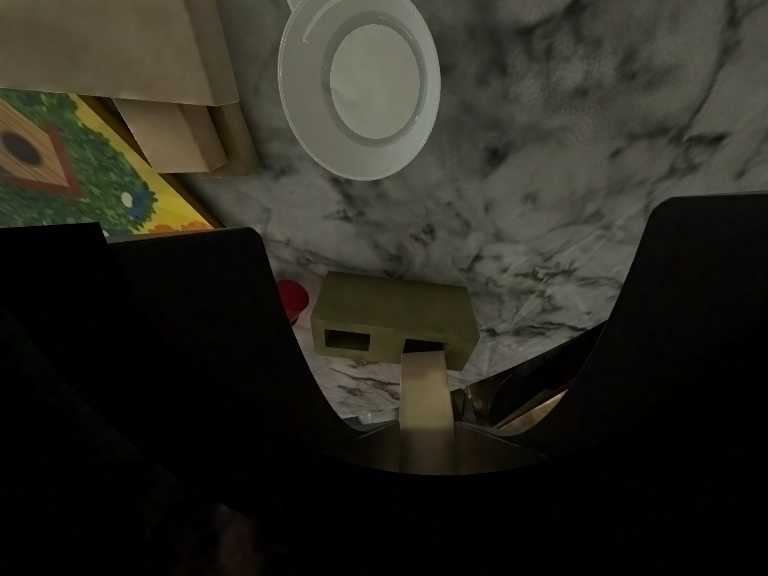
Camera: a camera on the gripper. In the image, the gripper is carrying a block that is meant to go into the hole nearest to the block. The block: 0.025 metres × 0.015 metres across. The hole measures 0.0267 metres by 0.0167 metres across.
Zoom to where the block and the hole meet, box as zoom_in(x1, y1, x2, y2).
zoom_in(340, 270, 580, 510)
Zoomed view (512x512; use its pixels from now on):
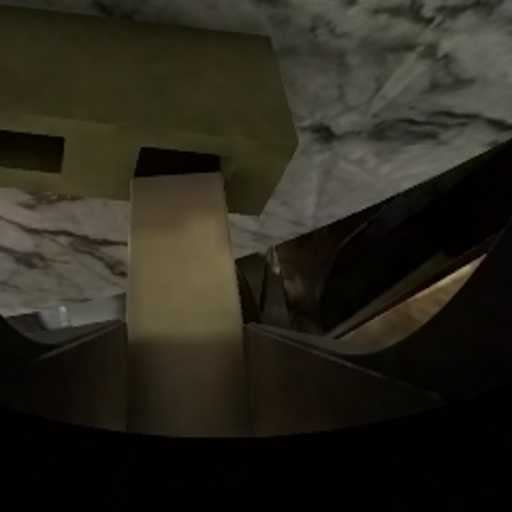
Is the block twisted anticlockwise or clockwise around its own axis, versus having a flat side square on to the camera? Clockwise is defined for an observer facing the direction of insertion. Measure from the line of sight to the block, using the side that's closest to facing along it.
anticlockwise
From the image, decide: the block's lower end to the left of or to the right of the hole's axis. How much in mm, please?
2 mm left
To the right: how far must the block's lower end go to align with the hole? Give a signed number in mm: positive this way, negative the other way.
+2
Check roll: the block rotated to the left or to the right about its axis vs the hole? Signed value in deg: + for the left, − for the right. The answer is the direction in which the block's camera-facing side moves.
+17.2
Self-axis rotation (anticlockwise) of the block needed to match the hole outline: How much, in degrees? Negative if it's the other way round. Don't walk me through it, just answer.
-17.2
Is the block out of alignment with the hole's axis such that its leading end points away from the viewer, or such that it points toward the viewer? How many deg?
6.2° away
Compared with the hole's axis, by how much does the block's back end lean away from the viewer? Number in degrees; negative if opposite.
-6.2
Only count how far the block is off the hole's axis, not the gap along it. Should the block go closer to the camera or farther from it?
Closer
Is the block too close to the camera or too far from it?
Too far
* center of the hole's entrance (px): (183, 170)
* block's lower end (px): (178, 191)
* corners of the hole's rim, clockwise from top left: (141, 146), (239, 157), (223, 192), (132, 182)
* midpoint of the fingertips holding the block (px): (178, 341)
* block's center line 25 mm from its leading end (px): (182, 272)
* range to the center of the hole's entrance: 16.0 cm
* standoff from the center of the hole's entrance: 3 mm
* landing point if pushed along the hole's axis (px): (177, 184)
